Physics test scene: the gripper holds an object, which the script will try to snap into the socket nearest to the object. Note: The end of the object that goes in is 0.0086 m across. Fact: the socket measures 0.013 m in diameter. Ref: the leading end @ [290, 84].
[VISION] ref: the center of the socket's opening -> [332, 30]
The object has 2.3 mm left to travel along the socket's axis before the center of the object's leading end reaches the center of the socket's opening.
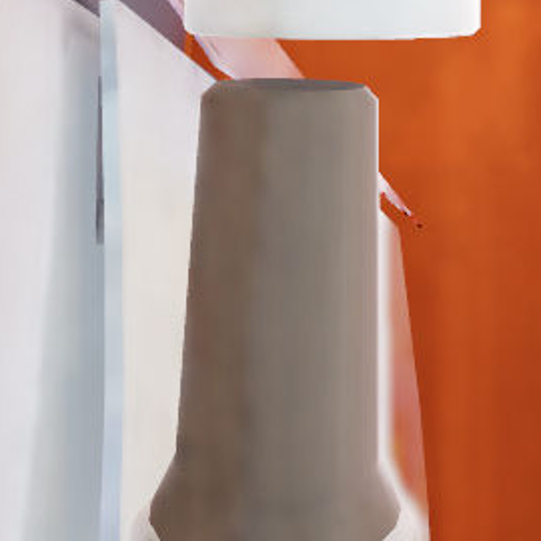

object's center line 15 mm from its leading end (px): [279, 419]
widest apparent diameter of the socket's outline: 255 px
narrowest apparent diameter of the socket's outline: 10 px
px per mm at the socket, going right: 19.5
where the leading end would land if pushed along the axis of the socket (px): [290, 34]

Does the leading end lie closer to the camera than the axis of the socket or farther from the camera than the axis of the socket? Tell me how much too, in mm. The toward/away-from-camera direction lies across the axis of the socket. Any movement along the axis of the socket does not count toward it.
Unclear from this view: probably between 8.0 mm closer and 3.0 mm farther. I'd look again from closer, or from another side.

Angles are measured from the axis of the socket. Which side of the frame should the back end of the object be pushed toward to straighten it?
Right

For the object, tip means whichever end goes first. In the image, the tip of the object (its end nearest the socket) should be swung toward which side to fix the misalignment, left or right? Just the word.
left
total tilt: 2°
